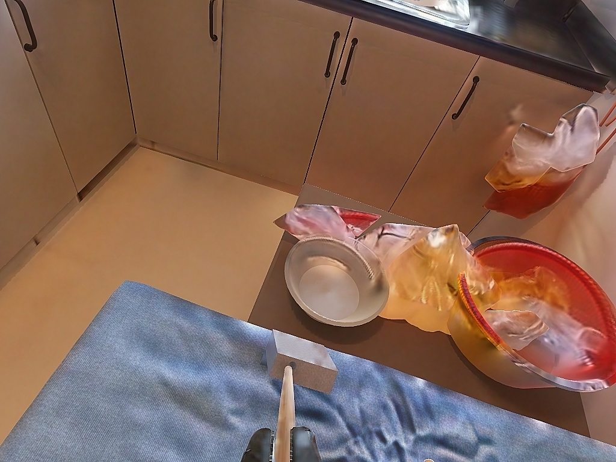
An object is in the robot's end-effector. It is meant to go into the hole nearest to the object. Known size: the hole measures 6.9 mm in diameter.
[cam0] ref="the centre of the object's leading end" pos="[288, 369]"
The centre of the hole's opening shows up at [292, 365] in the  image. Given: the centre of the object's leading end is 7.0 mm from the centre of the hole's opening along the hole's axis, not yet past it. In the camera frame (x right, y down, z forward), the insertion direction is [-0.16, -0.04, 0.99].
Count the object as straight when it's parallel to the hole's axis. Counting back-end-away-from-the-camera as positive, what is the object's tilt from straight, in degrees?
-16 degrees

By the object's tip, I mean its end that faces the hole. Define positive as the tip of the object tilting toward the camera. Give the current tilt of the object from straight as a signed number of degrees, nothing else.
-16

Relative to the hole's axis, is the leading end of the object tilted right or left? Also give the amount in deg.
right, 2 deg

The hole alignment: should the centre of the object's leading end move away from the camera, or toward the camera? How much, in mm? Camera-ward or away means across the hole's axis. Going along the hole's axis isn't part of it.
away, 1.3 mm

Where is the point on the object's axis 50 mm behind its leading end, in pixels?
[288, 381]

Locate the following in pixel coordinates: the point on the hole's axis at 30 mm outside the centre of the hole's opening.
[297, 382]

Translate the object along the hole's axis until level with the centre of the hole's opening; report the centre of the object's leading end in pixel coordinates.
[287, 365]

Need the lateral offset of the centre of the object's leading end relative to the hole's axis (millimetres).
4.1 mm
